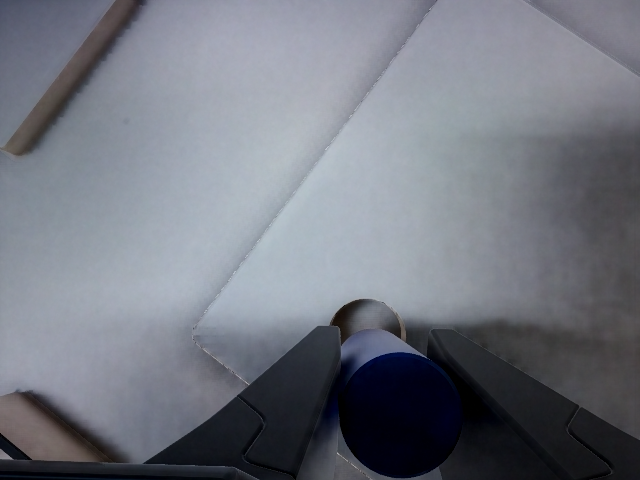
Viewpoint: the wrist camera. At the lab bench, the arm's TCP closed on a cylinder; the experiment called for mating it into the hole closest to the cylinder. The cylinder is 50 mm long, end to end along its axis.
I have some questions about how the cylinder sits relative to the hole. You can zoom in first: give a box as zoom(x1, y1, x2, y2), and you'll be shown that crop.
zoom(210, 190, 450, 430)
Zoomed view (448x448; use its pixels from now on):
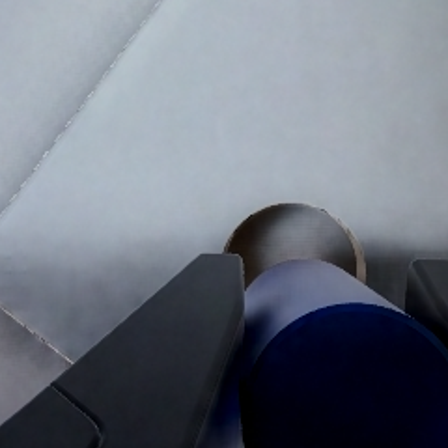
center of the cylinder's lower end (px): (305, 330)
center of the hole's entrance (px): (292, 276)
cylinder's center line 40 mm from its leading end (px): (340, 393)
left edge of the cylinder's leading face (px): (233, 329)
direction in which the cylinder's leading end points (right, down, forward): [0.02, 0.08, 1.00]
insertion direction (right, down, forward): [0.06, 0.08, 0.99]
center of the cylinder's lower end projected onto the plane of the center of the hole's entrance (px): (304, 327)
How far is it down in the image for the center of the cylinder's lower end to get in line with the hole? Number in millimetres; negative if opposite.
-5.9
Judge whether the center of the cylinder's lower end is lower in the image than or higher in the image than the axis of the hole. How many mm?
lower, 5.9 mm
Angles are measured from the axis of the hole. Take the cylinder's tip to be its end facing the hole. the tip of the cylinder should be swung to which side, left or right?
right
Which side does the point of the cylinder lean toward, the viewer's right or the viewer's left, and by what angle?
The viewer's left, 3°
